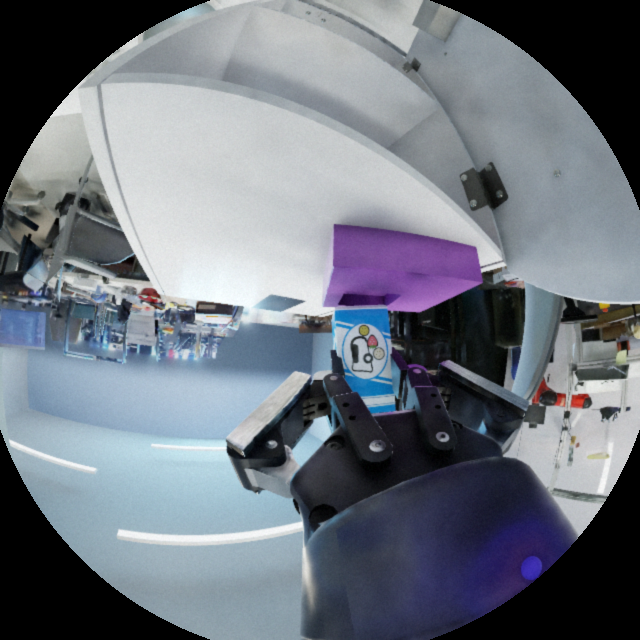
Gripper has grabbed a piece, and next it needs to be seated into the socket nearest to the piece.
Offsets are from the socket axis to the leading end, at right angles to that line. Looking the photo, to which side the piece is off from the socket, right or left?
Left
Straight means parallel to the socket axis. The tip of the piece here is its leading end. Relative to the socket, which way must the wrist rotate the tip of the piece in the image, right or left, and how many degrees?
Right, 5.4 degrees
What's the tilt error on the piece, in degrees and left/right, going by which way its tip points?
5.4° left
